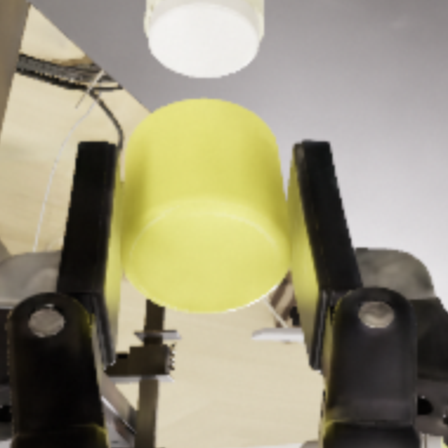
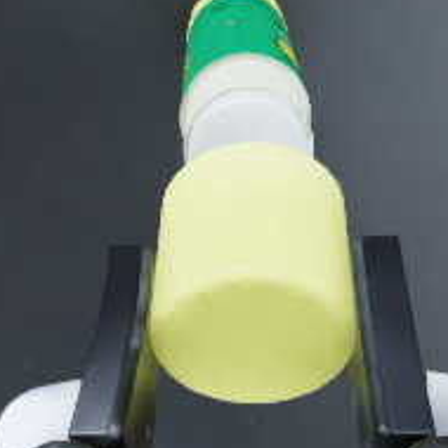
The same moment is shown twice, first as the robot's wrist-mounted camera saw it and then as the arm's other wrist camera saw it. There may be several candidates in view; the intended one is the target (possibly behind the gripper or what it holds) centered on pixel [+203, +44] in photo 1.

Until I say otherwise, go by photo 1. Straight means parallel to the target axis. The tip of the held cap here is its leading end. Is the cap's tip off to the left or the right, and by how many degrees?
The left, 3°

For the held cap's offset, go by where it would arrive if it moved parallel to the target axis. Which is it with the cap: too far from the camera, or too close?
Too far from the camera, 1.5 mm.

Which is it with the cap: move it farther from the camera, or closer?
Move it closer to the camera, 1.5 mm.

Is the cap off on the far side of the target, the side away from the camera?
Yes

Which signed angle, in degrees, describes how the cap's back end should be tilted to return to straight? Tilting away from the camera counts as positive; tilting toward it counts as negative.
+16°
